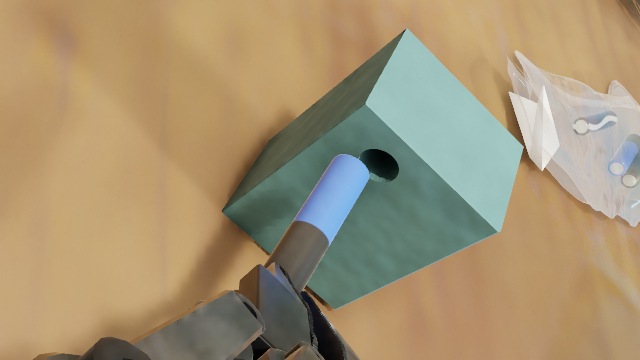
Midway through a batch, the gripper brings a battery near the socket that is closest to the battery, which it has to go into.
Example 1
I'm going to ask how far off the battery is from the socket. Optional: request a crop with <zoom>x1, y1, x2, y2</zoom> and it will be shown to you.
<zoom>230, 60, 460, 290</zoom>
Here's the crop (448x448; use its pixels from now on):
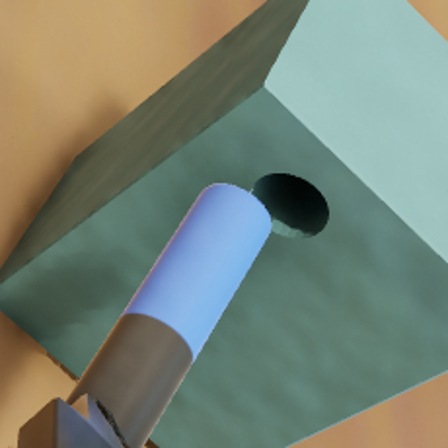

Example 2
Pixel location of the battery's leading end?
(239, 205)

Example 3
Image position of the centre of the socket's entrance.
(288, 206)

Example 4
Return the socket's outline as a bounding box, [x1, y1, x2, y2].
[249, 173, 328, 238]

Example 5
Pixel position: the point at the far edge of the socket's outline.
(275, 232)

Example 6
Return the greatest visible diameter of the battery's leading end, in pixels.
78

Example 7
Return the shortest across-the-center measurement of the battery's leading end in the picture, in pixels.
47

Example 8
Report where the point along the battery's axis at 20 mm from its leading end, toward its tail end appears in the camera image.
(170, 316)

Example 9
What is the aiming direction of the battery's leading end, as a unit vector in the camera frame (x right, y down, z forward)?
[0.45, -0.69, 0.57]

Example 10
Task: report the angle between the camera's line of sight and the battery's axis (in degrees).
53

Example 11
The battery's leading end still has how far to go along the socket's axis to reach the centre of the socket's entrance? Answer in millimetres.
8 mm

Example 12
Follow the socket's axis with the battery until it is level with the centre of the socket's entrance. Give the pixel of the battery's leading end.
(258, 169)

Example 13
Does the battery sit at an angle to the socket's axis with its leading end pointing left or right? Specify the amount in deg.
4 deg right

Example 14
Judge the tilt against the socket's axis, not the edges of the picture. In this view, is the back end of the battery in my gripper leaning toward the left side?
Yes

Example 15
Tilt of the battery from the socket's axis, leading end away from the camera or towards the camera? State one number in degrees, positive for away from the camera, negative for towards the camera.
-8

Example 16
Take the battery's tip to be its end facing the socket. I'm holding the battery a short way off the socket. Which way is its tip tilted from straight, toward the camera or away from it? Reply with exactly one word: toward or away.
toward

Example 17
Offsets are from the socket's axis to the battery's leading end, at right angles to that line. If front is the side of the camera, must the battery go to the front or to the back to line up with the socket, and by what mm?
To the back, 4 mm.

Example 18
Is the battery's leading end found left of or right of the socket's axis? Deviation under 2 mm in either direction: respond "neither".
left

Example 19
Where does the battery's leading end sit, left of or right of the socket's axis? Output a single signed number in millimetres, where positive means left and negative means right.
6
